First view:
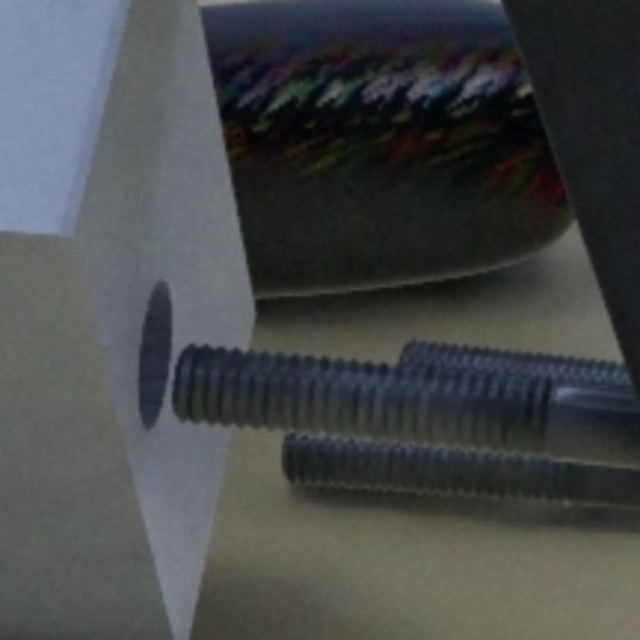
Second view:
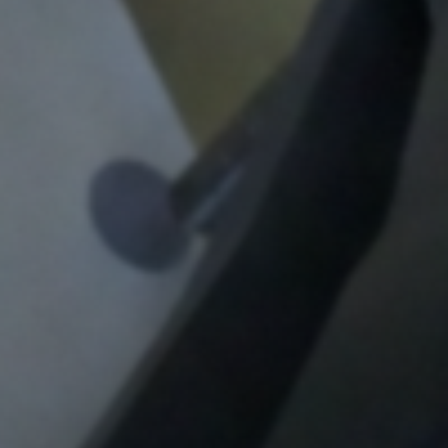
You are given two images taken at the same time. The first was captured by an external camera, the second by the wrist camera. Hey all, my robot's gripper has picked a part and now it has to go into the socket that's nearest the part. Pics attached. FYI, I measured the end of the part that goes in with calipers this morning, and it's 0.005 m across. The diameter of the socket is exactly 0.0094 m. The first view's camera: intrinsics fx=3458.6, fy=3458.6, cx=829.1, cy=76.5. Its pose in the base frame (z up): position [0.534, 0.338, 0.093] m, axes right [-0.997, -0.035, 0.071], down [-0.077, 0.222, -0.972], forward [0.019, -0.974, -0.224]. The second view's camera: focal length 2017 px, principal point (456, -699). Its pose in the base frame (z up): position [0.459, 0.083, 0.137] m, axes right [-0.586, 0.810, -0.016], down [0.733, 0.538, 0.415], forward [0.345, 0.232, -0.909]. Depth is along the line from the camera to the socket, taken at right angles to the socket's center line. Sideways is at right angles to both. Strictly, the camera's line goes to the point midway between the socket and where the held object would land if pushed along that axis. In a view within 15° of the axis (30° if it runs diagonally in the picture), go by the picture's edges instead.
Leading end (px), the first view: (179, 382)
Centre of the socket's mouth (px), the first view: (155, 354)
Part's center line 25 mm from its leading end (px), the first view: (590, 423)
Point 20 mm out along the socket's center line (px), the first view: (480, 380)
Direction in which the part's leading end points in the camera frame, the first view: [-1.00, -0.10, 0.01]
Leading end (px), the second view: (192, 209)
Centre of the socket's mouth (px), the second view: (141, 214)
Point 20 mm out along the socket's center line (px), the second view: (286, 56)
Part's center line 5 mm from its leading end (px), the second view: (227, 170)
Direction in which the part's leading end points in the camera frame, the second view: [-0.59, 0.74, 0.33]
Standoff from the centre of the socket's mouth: 2.2 mm
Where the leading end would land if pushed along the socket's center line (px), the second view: (176, 225)
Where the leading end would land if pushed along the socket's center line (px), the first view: (143, 379)
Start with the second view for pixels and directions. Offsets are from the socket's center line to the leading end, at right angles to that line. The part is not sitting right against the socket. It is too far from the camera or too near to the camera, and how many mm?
Too far from the camera, by 1.9 mm.
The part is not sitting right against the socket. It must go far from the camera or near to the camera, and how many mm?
Near to the camera, by 1.9 mm.
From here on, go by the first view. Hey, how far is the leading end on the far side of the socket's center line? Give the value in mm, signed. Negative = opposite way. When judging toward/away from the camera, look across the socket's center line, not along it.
-2.8
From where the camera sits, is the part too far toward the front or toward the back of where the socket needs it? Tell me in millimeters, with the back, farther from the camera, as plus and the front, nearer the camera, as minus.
-2.8 mm
